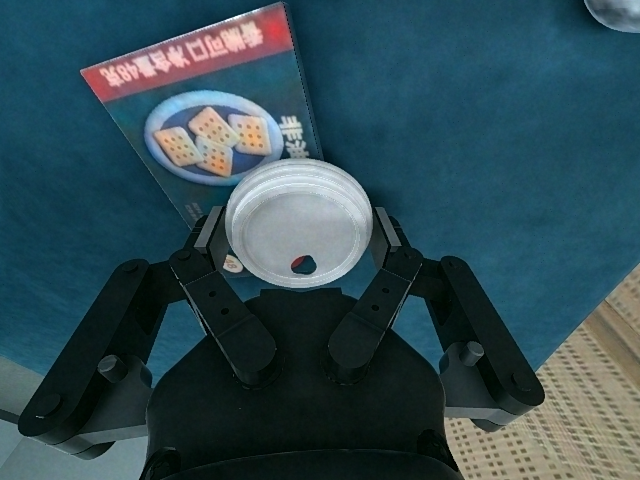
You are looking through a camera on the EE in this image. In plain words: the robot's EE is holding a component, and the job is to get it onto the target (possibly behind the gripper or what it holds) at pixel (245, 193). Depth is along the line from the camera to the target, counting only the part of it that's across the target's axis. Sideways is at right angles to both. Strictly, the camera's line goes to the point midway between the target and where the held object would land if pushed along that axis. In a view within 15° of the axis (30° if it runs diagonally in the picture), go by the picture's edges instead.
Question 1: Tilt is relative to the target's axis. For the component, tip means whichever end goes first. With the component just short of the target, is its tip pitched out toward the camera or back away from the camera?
Back away from the camera
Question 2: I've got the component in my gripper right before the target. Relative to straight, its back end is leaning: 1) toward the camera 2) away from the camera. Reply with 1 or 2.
1
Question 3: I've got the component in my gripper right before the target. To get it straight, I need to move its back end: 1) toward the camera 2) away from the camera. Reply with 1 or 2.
2
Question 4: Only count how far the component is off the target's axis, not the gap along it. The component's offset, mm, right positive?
35.7 mm
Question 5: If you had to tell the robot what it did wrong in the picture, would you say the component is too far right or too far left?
I'd say it's too far right.
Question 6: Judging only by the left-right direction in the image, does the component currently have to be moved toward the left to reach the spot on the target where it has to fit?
Yes
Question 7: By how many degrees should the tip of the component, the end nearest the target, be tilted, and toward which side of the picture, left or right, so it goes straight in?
5.0° to the right
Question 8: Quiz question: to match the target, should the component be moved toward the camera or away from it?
Toward it
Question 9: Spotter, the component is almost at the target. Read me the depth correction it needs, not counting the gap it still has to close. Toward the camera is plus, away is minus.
+1.2 mm
